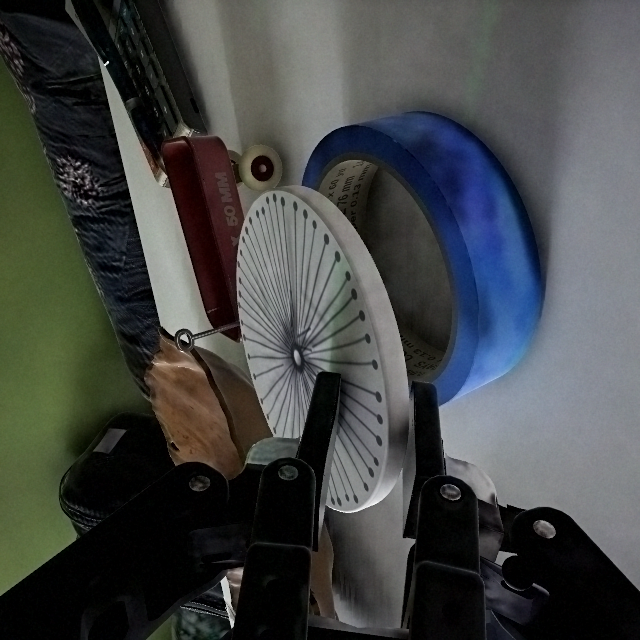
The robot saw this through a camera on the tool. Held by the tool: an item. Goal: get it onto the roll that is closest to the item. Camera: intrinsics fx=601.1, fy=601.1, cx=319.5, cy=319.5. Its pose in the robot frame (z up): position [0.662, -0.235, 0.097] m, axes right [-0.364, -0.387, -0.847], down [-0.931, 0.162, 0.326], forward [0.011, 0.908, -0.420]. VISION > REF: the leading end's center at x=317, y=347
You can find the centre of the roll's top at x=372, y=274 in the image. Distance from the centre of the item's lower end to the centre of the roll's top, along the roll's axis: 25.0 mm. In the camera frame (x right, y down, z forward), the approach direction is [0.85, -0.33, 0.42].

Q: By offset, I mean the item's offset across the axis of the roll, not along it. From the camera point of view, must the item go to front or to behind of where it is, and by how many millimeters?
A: To front, 6.9 mm
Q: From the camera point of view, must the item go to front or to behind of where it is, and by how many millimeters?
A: To front, 6.9 mm
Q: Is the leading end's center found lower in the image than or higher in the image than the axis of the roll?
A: Lower
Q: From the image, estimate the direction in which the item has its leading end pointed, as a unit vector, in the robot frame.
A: [-0.12, 0.01, -0.99]
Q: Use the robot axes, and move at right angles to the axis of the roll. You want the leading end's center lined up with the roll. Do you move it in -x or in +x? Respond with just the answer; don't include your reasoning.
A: +x
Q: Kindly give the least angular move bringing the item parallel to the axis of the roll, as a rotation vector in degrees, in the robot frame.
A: [-1, -7, 0]
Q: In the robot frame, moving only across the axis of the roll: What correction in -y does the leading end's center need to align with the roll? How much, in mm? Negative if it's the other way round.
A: 7.0
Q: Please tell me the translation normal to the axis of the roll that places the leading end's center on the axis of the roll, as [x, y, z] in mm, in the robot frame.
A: [15.5, -7.0, 0.0]
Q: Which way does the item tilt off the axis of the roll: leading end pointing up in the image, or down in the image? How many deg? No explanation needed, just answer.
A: Down, 7°
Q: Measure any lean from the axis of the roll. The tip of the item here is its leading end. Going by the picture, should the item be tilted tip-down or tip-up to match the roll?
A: tip-up
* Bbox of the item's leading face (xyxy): [254, 184, 413, 504]
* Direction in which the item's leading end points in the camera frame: [0.88, -0.21, 0.43]
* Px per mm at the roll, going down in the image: 3.0
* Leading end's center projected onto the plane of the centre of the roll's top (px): x=379, y=321
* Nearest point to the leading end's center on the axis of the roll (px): x=307, y=298
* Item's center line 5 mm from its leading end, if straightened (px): x=304, y=352
